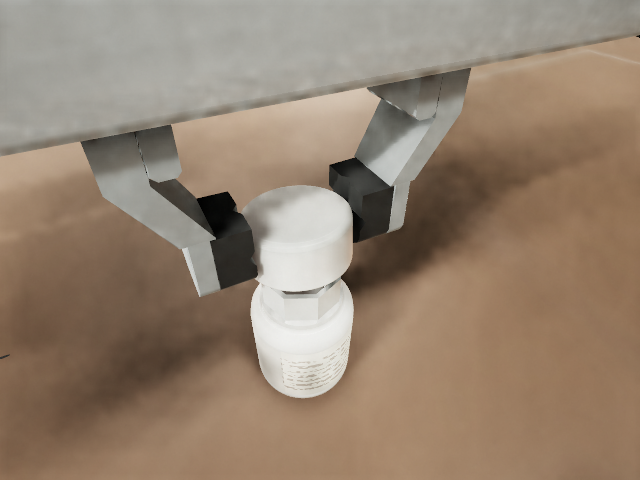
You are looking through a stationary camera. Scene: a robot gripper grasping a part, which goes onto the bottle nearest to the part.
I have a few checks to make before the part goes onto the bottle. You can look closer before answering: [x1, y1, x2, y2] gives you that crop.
[210, 200, 360, 350]
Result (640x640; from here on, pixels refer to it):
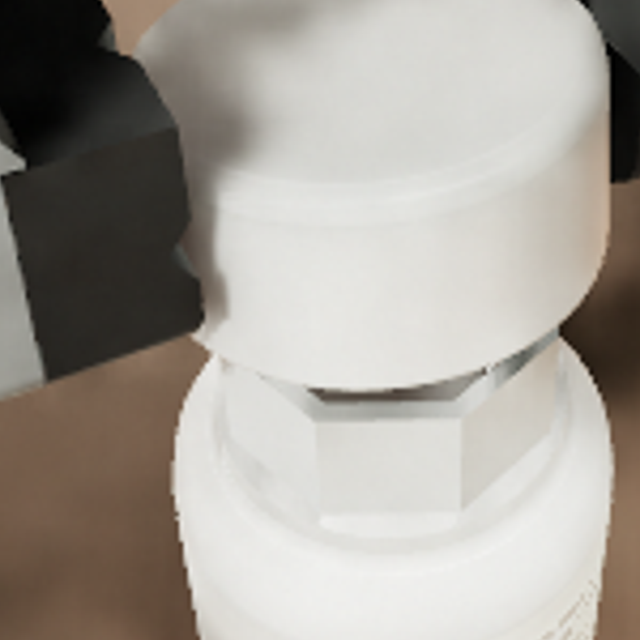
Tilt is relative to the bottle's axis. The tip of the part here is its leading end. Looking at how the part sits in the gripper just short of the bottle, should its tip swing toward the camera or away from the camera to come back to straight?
Its tip should swing 8.4° away from the camera.
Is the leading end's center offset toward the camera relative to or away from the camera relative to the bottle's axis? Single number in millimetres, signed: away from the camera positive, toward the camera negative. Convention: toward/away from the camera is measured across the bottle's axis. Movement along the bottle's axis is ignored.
-0.5
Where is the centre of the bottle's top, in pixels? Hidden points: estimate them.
[388, 285]
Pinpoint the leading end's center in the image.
[381, 234]
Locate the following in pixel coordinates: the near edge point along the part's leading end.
[383, 393]
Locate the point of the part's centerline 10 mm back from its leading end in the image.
[368, 109]
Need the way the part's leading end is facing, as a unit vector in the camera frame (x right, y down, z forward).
[0.05, 0.80, 0.60]
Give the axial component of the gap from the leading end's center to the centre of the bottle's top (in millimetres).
5.6 mm
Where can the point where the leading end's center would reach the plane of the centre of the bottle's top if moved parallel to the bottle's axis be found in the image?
[383, 290]
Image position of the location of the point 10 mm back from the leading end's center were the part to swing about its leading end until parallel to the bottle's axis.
[377, 124]
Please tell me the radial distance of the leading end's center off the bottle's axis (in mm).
0.6 mm
